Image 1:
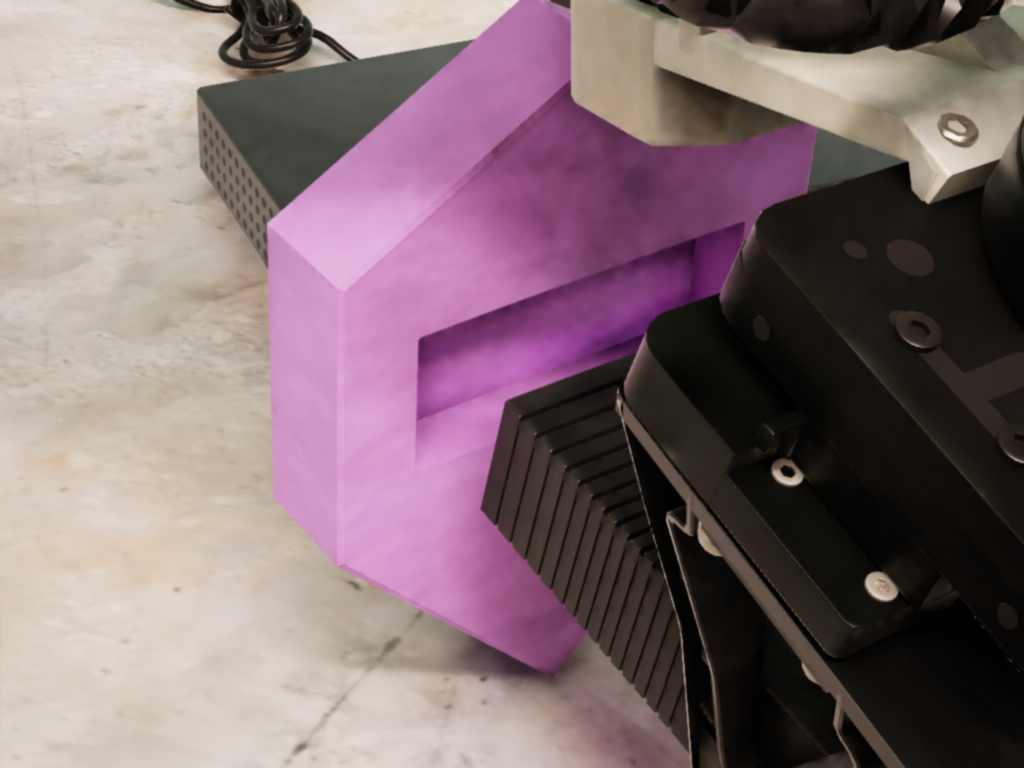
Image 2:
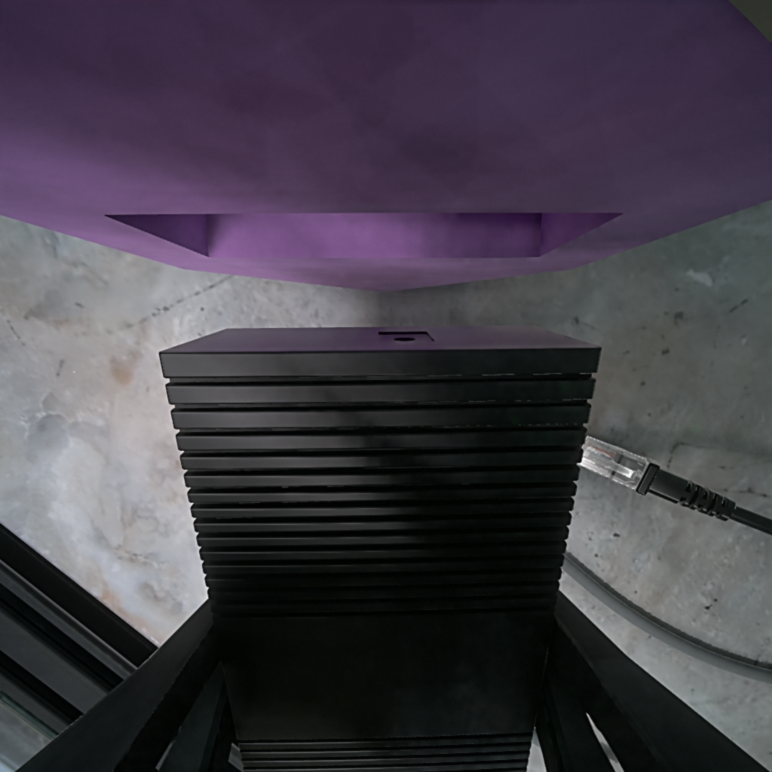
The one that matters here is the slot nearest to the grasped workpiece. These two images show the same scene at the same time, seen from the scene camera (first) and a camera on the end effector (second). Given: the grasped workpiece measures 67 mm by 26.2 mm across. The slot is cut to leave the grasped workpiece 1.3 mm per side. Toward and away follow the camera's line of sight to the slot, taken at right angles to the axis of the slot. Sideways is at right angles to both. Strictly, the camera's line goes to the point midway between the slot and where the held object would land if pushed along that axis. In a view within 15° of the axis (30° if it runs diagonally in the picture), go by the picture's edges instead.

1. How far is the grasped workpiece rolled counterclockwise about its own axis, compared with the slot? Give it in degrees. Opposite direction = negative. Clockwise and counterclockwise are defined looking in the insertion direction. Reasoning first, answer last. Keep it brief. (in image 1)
Across its leading end, its midline runs from (492, 455) to (796, 340)
Matched to the slot, that would run from (491, 461) to (798, 335)
So it's rolled about 2° clockwise
=> -2

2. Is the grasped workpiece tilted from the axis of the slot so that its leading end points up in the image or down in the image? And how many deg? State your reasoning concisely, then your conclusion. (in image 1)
Leading end at (651, 395)
10 mm back along its center line: (687, 432)
If it were straight, that would be at (688, 426)
The difference has a component of 5.5 px down in the image
At about 5.96 px/mm, that's 5.5 / 5.96 = 0.9 mm
Its back end leans asin(0.9 / 10) = 5° that way, so its leading end points up in the image
=> 5 degrees up

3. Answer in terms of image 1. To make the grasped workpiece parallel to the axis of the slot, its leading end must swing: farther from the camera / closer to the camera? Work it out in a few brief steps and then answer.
Leading end at (651, 395)
10 mm back along its center line: (687, 432)
If it were straight, that would be at (688, 426)
The difference has a component of 4.0 px farther from the camera
At about 3.44 px/mm, that's 4.0 / 3.44 = 1.2 mm
Its back end leans asin(1.2 / 10) = 7° that way, so its leading end points closer to the camera
=> farther

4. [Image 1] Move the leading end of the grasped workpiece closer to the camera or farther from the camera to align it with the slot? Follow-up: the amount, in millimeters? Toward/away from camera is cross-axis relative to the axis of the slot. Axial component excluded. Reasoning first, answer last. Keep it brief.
Image 1: leading end at (651, 395), slot at (583, 343)
Image 2: leading end at (381, 336), slot at (367, 240)
Let g be the gap along the axis, d the offset away from image 1's camera, and s the offset downward in image 1
s ≈ -0.7 mm
In image 1 it looks 14.5 mm out along the axis: 0.78 g + 0.63 d = 14.5
In image 2 it looks 2.6 mm across the axis (right is positive): 0.72 d - 0.69 s = 2.6
Solving: g = 16.2 mm, d = 2.9 mm
=> 2.9 mm closer
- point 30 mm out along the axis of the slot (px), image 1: (692, 434)
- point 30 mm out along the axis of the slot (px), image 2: (367, 410)
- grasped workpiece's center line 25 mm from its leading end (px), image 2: (383, 457)
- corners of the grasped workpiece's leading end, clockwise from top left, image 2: (155, 352), (227, 328), (533, 325), (604, 347)
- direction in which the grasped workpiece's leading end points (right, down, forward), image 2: [-0.01, -0.95, -0.30]
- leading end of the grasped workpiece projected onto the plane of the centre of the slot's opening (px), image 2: (381, 243)
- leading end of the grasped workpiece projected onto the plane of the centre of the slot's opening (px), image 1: (594, 347)

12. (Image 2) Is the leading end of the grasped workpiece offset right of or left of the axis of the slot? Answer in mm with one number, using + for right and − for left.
2.6

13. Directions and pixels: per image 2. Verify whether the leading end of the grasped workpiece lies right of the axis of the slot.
yes
